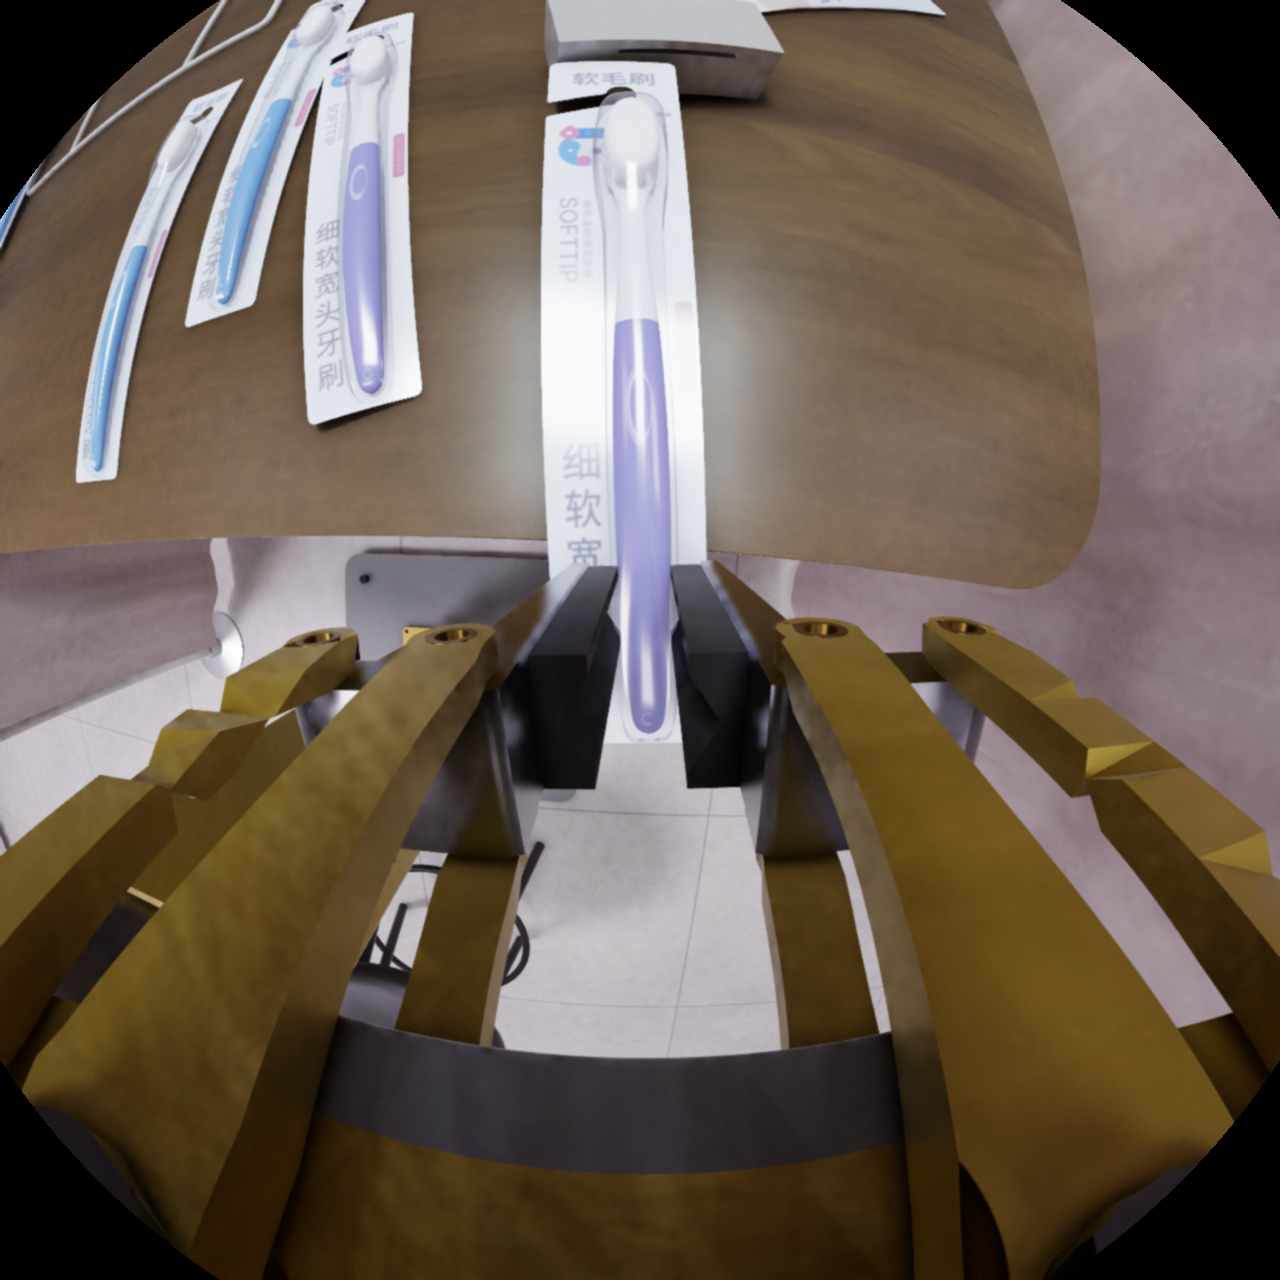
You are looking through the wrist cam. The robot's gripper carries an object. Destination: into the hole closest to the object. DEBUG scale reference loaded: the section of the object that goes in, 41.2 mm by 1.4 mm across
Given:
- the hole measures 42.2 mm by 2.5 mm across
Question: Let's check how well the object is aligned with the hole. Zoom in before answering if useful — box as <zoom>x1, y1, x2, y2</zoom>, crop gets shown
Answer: <zoom>330, 0, 830, 500</zoom>
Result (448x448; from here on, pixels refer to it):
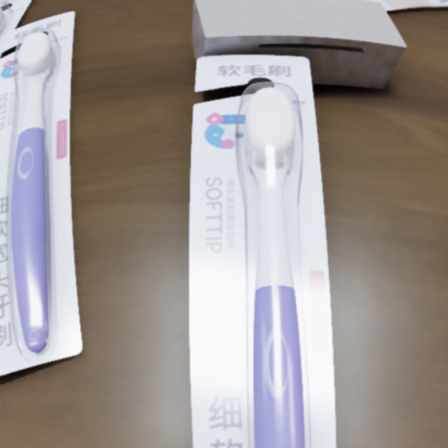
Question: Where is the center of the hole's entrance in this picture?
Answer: (313, 46)
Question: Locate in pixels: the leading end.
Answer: (253, 55)
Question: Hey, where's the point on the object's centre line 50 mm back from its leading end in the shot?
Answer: (255, 141)
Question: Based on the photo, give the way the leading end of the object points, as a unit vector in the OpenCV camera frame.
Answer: [-0.04, -0.97, -0.23]
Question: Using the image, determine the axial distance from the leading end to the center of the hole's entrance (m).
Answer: 0.0037 m
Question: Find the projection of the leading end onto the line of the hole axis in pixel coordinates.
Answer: (315, 51)
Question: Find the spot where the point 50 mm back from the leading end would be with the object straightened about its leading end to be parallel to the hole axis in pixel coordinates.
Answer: (278, 137)
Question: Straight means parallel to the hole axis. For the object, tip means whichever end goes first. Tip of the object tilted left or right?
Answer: Right
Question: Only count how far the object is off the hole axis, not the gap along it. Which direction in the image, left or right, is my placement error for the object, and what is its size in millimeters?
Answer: Left, 22.6 mm
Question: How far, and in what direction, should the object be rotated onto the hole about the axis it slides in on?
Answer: 5 degrees clockwise
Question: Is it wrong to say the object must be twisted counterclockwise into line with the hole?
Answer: Yes
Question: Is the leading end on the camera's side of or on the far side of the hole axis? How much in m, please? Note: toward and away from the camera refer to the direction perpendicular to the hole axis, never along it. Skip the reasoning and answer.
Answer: Camera's side, 0.0066 m
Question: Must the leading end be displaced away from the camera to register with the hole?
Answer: Yes
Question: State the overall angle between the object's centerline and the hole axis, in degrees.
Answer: 9°
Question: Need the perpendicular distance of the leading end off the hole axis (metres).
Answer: 0.0236 m
